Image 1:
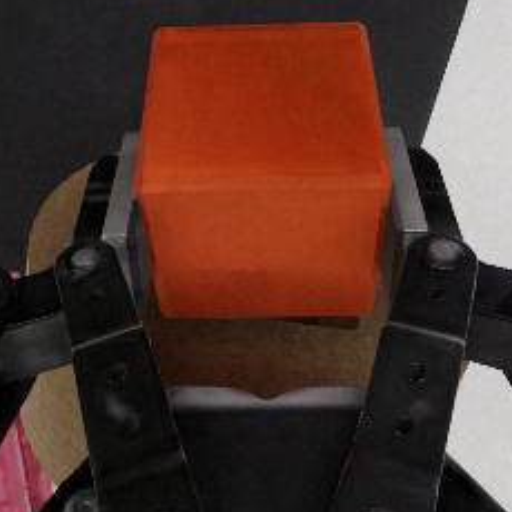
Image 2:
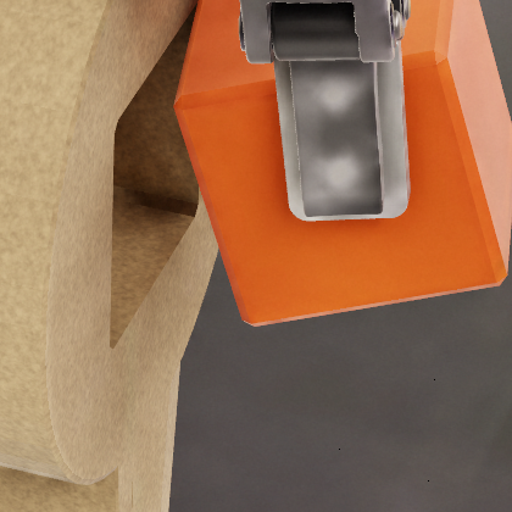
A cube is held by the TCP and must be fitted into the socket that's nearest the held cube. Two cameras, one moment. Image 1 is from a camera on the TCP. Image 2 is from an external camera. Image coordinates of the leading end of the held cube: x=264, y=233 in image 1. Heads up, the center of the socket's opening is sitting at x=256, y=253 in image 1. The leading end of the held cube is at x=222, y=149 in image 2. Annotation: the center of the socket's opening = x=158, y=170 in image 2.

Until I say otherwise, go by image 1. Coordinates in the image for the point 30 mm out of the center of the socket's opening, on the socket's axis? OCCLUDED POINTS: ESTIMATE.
x=278, y=159

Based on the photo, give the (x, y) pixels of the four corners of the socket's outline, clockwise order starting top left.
x=169, y=188, x=334, y=212, x=361, y=331, x=156, y=305

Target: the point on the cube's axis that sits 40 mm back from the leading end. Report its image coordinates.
x=261, y=125

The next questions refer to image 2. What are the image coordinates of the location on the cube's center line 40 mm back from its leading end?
x=432, y=111

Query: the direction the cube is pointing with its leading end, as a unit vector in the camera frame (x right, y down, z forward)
[-0.96, 0.17, 0.21]

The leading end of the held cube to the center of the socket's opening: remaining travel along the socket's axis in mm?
12 mm

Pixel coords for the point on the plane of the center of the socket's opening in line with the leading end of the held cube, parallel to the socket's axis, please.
x=160, y=136

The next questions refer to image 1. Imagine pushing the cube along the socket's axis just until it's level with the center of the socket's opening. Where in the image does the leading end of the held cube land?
x=255, y=270

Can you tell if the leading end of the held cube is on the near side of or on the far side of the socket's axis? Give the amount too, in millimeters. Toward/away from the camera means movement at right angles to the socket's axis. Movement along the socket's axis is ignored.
near side, 7 mm

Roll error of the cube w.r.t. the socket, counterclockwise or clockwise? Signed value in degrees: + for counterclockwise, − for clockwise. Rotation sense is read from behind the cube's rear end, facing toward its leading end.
0

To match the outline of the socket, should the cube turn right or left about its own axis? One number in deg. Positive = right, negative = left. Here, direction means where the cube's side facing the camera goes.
0

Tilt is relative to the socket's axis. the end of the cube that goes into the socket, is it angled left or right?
right

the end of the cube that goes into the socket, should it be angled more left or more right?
left

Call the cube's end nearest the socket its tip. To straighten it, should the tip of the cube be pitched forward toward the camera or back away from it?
The tip should be pitched forward toward the camera.

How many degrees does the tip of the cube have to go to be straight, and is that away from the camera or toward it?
20°, toward the camera

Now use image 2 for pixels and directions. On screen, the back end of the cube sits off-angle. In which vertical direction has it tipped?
Up

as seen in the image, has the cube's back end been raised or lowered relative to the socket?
it's been raised.
